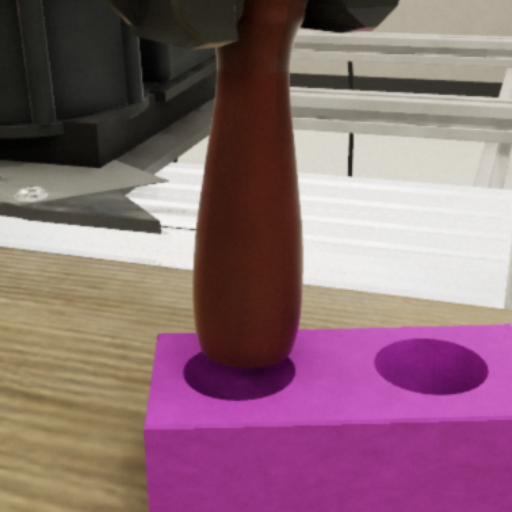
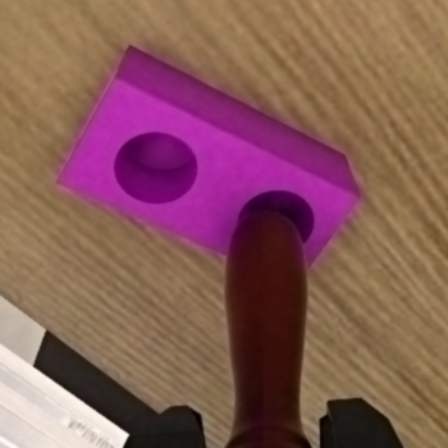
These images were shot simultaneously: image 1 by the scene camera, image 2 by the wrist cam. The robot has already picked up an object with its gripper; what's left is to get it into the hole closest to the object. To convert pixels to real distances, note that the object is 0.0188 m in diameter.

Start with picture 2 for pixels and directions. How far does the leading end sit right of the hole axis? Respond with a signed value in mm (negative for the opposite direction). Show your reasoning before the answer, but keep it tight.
Leading end at (265, 237), hole at (275, 223)
Gap along the axis ≈ 2.6 mm
Pushed straight in, it lands at (265, 231)
Its miss has a component of 11.7 px left
Scale that way ≈ 3.98 px/mm
Offset = 11.7 / 3.98 = 2.9 mm
Answer: -2.9
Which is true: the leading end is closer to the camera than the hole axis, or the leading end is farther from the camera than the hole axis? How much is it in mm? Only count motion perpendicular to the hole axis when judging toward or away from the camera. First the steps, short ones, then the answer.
Picture 2: leading end at (265, 237), hole at (275, 223)
Picture 1: leading end at (246, 347), hole at (239, 370)
Let g be the gap along the axis, d the offset away from picture 2's camera, and s the offset to the right in picture 2
s ≈ -2.9 mm
In picture 2 it looks 3.0 mm out along the axis: 0.59 g + 0.81 d + 0.01 s = 3.0
In picture 1 it looks 3.9 mm out along the axis: 0.86 g + 0.4 d - 0.3 s = 3.9
Solving: g = 2.7 mm, d = 1.8 mm
Answer: 1.8 mm farther
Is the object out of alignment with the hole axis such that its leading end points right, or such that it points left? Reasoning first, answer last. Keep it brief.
Leading end at (265, 237)
50 mm back along its center line: (267, 421)
If it were straight, that would be at (282, 418)
The difference has a component of 16.1 px left
At about 5.86 px/mm, that's 16.1 / 5.86 = 2.7 mm
Its back end leans asin(2.7 / 50) = 3° that way, so its leading end points right
Answer: Right
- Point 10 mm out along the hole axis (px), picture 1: (238, 318)
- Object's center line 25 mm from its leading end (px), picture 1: (249, 212)
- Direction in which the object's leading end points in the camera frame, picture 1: [-0.02, 0.95, 0.30]
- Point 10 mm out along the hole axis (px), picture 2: (279, 249)
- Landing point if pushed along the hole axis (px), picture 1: (246, 360)
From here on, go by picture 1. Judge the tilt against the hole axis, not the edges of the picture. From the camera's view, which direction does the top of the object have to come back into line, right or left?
Left
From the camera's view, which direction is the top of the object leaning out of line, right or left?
Right
